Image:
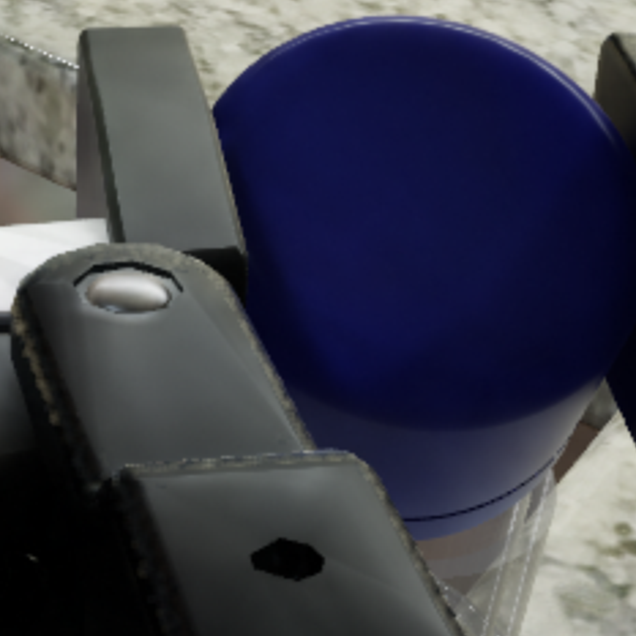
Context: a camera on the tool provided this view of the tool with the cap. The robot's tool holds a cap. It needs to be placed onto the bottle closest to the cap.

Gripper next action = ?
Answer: Tilt the cap's rear end 4° left and 27° farther from the camera, pivoting on its lower end. Move the cap 2.3 mm right and 1.7 mm closer to the camera. Then slide it straight on.
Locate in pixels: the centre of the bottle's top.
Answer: (379, 458)
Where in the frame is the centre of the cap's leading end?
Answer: (370, 345)
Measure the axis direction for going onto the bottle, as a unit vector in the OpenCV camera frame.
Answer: [-0.08, 0.86, 0.50]
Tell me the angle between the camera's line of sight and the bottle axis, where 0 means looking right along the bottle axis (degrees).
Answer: 53°
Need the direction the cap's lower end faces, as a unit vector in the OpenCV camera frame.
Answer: [-0.01, 0.55, 0.84]
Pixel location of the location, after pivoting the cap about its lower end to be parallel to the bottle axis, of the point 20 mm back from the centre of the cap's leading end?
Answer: (421, 105)
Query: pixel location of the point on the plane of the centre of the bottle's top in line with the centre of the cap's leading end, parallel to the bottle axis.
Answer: (351, 437)
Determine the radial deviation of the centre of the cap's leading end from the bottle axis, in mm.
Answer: 2.9 mm
